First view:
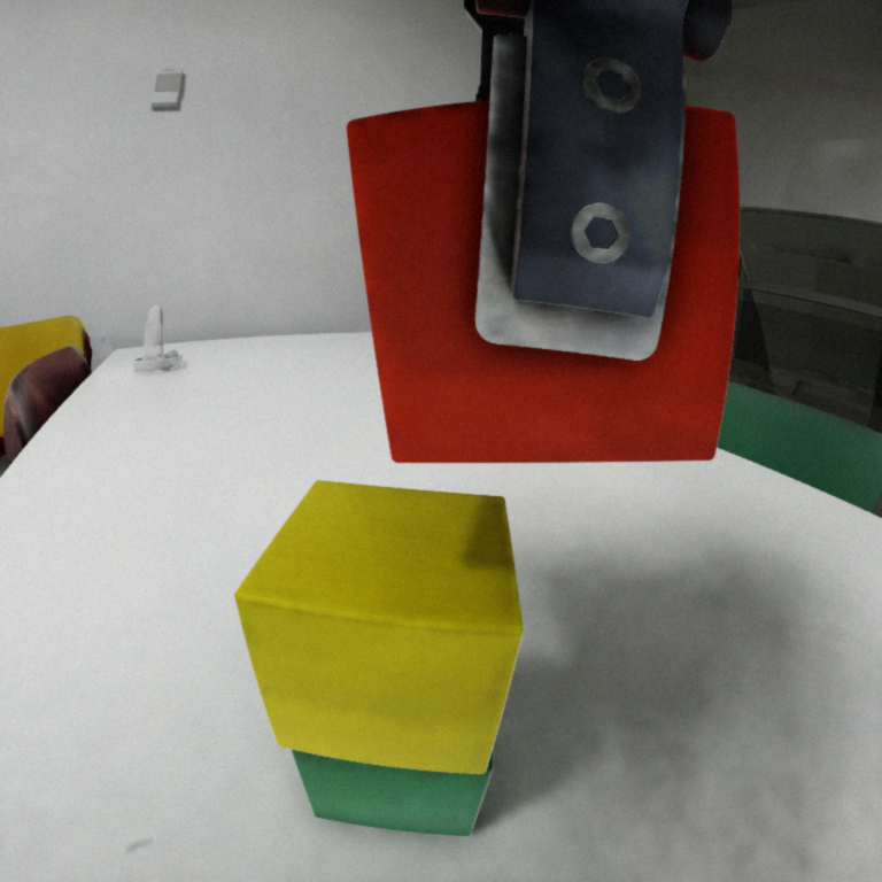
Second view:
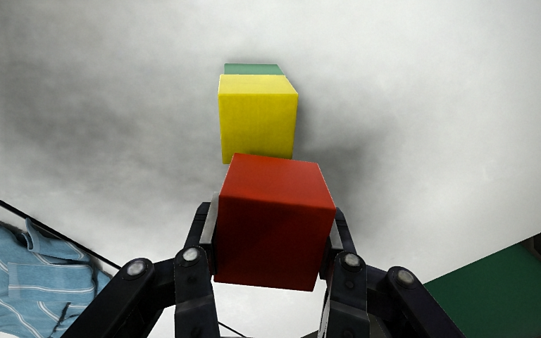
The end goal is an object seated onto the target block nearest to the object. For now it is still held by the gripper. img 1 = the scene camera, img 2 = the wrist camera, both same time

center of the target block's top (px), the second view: (258, 131)
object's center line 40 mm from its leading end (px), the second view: (270, 235)
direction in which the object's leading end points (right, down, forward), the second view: [0.00, -0.42, 0.91]

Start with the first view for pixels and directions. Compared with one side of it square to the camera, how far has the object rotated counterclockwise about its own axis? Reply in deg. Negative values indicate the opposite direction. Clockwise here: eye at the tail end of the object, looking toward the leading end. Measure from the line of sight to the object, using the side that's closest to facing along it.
3
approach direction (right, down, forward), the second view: [-0.13, -0.55, 0.83]
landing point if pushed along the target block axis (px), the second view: (265, 167)
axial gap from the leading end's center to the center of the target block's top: 30 mm
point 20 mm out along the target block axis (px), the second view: (261, 146)
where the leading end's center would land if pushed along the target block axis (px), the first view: (527, 535)
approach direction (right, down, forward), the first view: [-0.06, 0.94, 0.33]
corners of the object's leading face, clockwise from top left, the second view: (234, 151), (317, 162), (302, 229), (228, 221)

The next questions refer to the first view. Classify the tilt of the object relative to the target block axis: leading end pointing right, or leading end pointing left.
right
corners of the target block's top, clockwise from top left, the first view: (315, 477), (506, 494), (526, 630), (229, 593)
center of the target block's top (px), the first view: (393, 537)

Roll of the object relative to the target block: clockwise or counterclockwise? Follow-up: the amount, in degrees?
clockwise, 6°

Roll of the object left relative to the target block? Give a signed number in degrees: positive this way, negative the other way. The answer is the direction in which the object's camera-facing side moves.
6

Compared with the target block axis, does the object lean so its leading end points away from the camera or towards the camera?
away

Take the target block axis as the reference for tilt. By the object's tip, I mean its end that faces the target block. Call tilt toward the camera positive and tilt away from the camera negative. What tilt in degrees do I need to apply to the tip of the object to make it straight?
+8°

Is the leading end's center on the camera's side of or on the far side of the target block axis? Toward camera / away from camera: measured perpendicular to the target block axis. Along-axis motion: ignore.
far side

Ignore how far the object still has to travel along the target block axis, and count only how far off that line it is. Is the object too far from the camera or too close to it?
Too far from the camera, by 6 mm.
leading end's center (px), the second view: (270, 193)

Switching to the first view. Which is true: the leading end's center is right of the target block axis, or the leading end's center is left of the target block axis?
right

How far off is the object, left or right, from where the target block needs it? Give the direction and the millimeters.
28 mm right
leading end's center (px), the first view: (548, 400)
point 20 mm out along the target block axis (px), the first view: (395, 446)

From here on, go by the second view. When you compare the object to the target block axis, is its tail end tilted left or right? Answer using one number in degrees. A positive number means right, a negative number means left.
-6
